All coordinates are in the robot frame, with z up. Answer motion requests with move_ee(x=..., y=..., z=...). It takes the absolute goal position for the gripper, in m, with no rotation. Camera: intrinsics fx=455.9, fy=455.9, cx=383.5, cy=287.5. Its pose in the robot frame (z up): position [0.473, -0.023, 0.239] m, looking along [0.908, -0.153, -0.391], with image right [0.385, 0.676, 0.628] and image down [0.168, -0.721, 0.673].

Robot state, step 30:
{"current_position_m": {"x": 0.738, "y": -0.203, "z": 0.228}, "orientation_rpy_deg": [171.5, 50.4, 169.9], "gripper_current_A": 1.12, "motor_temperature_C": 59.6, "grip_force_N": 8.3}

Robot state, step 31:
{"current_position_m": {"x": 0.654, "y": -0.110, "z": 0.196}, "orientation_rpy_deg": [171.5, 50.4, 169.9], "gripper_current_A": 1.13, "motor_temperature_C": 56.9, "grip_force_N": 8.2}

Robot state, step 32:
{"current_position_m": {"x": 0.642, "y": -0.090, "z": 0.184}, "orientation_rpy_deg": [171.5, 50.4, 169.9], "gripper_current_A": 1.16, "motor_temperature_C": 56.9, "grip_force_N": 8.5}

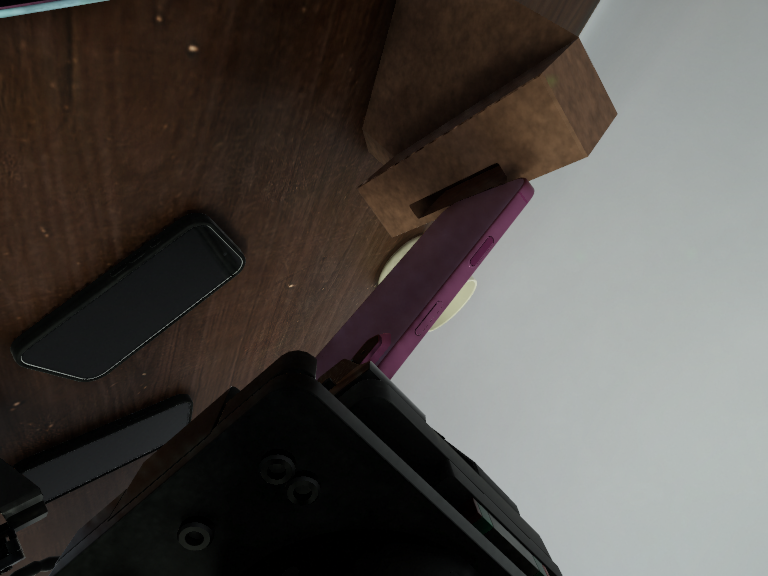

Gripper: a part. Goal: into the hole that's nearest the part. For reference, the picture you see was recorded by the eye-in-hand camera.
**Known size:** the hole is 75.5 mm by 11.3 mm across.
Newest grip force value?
8.5 N
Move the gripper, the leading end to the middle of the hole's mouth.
move_ee(x=0.655, y=-0.101, z=0.161)
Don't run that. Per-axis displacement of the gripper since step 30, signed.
{"x": -0.096, "y": 0.113, "z": -0.044}
